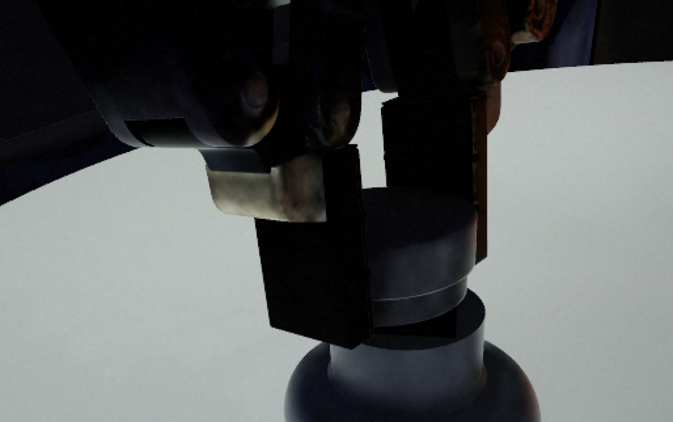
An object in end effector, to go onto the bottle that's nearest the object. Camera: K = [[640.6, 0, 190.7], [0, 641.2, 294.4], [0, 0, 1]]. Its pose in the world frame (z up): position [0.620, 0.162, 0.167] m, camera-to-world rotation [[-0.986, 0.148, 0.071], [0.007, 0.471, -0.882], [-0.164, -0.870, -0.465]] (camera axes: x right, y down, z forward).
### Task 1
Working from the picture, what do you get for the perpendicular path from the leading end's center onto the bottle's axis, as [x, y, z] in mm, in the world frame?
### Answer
[-3.8, 6.2, 0.0]

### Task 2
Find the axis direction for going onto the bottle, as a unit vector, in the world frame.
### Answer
[0.00, 0.00, -1.00]

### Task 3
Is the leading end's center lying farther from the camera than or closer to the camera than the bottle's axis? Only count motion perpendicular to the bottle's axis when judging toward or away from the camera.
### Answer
Farther

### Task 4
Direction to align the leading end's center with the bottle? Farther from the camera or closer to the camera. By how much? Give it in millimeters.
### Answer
Closer, 5.0 mm

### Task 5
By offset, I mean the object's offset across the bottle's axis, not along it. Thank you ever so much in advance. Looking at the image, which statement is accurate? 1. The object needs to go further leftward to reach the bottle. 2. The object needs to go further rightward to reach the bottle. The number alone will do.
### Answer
2

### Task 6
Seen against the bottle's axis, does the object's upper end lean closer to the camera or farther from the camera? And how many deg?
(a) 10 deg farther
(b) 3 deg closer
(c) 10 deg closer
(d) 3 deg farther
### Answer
d

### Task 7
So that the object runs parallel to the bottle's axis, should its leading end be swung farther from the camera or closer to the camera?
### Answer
Farther

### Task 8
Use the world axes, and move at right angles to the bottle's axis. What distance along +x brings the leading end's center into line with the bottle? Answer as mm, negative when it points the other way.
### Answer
-3.8
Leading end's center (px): (377, 286)
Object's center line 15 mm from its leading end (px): (375, 222)
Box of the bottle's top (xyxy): [328, 273, 485, 350]
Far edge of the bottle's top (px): (401, 273)
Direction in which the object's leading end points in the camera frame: [0.15, 0.90, 0.41]
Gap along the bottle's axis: 2.6 mm
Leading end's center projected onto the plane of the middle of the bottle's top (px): (377, 297)
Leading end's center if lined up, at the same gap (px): (403, 297)
